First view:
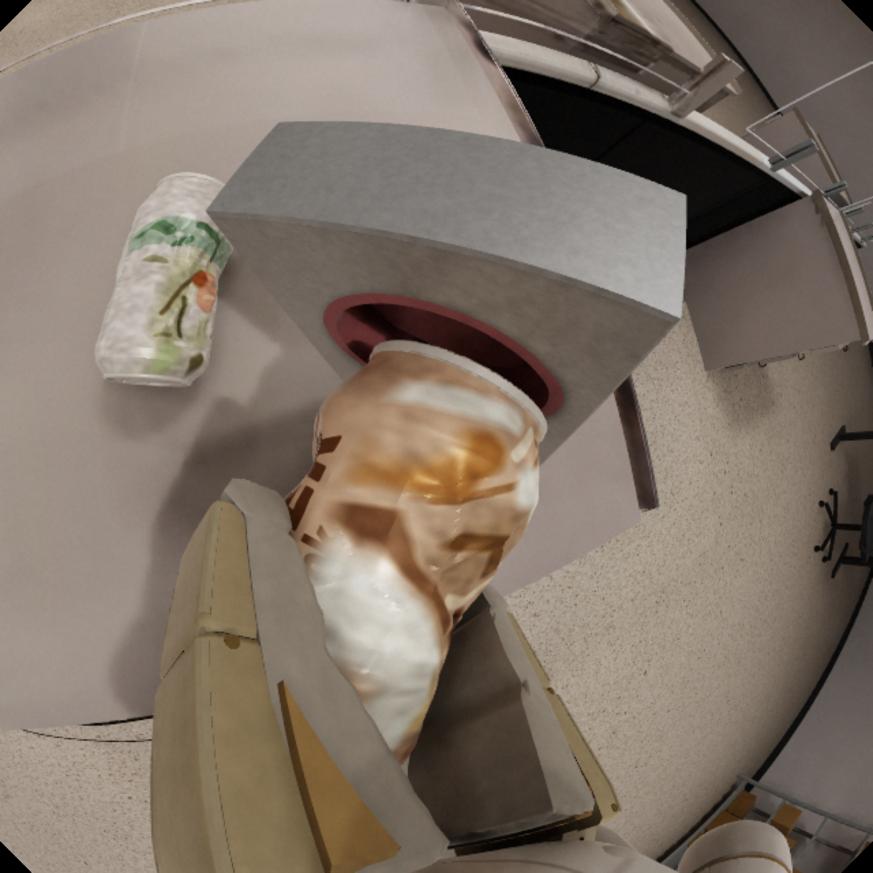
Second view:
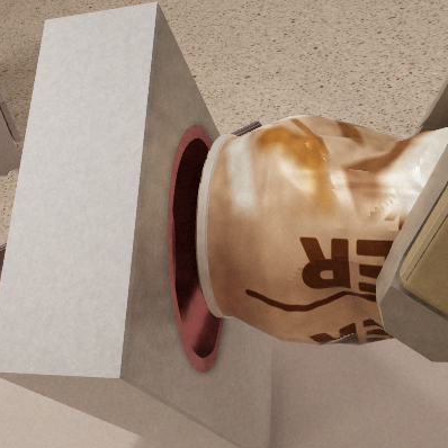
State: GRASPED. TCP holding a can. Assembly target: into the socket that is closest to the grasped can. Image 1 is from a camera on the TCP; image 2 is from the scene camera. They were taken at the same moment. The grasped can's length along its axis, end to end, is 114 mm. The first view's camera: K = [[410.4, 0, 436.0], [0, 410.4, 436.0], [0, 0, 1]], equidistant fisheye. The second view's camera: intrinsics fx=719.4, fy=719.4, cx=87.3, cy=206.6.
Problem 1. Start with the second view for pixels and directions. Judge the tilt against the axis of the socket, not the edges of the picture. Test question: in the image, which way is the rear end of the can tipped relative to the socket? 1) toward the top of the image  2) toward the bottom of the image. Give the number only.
2
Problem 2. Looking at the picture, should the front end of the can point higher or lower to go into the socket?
lower
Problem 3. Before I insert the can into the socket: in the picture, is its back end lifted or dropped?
Dropped
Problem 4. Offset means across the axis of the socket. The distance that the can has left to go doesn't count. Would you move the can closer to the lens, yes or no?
Yes
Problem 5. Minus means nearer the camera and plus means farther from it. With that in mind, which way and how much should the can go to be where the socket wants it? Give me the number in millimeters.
-5.0 mm
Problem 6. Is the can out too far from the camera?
Yes
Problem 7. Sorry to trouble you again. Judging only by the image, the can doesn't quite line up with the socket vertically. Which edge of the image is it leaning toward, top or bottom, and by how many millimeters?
Top, 6.1 mm
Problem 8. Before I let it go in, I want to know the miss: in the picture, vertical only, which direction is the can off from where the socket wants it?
Up
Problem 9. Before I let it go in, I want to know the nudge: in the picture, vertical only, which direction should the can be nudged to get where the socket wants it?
Down
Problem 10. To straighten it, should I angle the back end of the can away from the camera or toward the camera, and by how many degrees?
Away from the camera, 3 degrees
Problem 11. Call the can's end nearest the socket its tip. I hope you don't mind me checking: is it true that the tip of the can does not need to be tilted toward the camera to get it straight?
No
